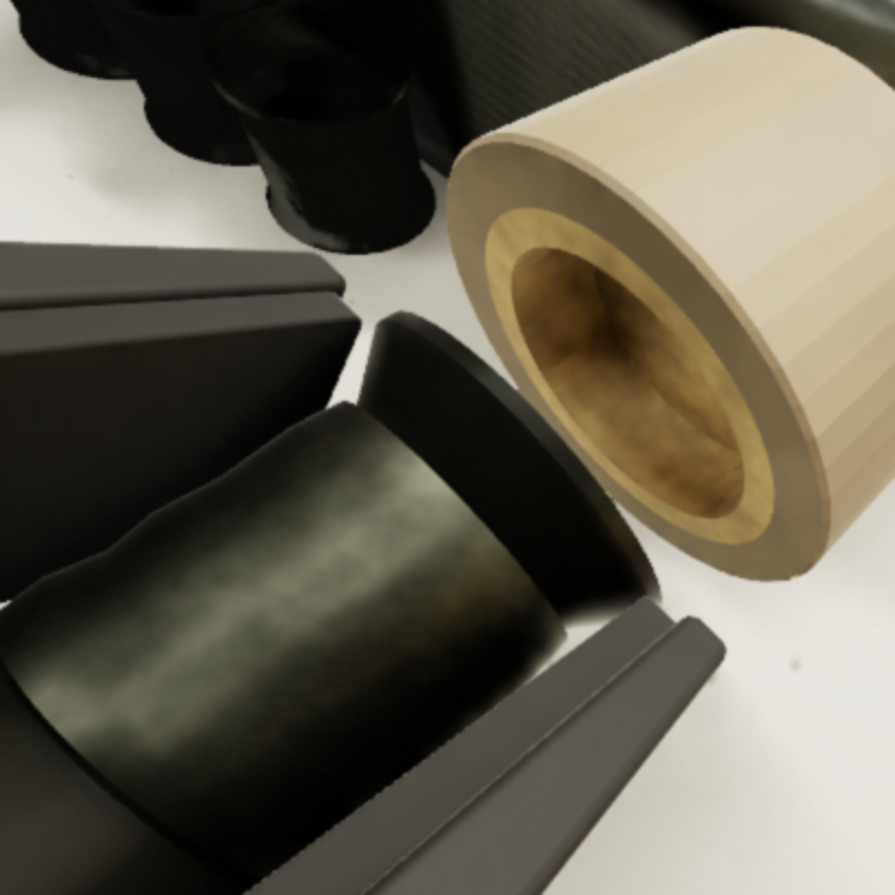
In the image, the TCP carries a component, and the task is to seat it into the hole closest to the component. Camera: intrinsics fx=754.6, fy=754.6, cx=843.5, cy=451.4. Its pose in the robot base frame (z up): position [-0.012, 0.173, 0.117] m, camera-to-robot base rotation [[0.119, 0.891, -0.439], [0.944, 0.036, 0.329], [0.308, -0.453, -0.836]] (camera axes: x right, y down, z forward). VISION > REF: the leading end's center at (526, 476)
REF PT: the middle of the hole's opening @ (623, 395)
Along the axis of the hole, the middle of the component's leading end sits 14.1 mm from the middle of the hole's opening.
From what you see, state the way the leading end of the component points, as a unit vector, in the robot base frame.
[-0.69, 0.72, 0.05]
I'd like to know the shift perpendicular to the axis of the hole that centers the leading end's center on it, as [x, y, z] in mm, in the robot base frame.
[-2.2, -2.1, -6.2]
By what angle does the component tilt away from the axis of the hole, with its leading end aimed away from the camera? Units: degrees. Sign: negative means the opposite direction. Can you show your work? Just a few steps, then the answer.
Leading end at (526, 476)
30 mm back along its center line: (128, 779)
If it were straight, that would be at (118, 780)
The difference has a component of 6.4 px away from the camera
At about 4.48 px/mm, that's 6.4 / 4.48 = 1.4 mm
Its tail end leans asin(1.4 / 30) = 3° that way, so its leading end points towards the camera
Answer: -3
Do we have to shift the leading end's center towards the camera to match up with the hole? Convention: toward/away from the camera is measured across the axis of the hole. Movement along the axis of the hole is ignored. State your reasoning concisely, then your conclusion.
Leading end at (526, 476), hole at (623, 395)
Gap along the axis ≈ 14.1 mm
Pushed straight in, it lands at (651, 382)
Its miss has a component of 30.0 px towards the camera
Scale that way ≈ 4.36 px/mm
Offset = 30.0 / 4.36 = 6.9 mm
Answer: No
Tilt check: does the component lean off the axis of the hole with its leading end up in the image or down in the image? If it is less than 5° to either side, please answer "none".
none
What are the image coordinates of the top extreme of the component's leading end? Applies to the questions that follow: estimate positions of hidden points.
(389, 321)
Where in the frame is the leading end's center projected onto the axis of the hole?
(505, 483)
